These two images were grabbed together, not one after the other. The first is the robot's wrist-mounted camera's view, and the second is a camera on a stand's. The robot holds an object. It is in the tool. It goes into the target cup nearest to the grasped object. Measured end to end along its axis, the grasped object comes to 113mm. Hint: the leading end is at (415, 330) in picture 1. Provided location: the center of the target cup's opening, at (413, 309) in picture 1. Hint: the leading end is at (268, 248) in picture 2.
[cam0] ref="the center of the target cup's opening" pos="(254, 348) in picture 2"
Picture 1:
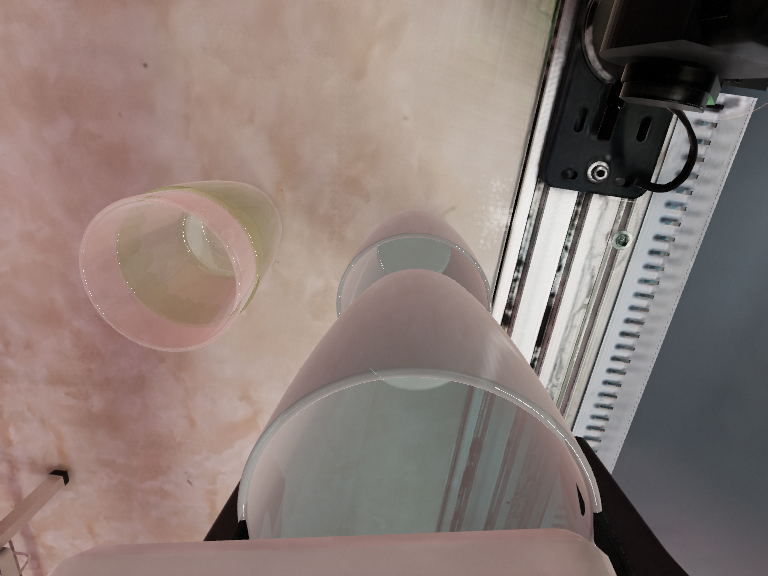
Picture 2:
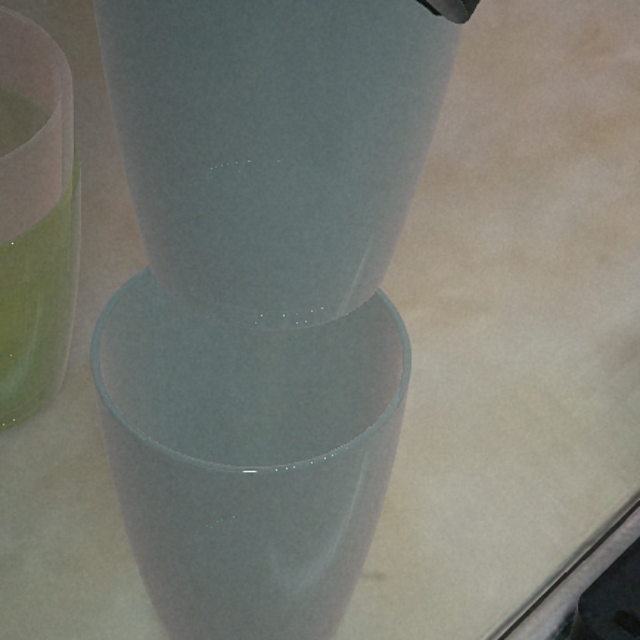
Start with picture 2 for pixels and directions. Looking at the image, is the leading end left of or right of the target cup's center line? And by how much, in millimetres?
Right, 3.2 mm
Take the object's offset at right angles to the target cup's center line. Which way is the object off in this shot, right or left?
It's off to the right.
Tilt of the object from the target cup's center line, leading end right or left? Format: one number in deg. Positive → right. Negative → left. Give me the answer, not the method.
-2
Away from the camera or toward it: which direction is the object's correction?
Toward the camera.
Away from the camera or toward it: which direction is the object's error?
Away from the camera.
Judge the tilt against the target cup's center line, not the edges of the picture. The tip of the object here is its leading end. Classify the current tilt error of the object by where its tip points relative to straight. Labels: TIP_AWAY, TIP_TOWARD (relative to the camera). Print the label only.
TIP_TOWARD
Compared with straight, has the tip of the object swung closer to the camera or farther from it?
closer
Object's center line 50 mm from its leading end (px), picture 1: (415, 387)
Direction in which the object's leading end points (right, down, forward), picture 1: [0.06, -0.31, 0.95]
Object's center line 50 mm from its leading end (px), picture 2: (277, 76)
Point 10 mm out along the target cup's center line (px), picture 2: (254, 321)
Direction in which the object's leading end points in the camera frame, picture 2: [-0.17, 0.67, 0.73]
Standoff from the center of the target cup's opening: 33.0 mm
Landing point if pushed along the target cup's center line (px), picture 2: (266, 340)
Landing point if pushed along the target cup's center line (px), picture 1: (415, 302)
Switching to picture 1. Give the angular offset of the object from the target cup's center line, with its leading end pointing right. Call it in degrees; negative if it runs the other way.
0
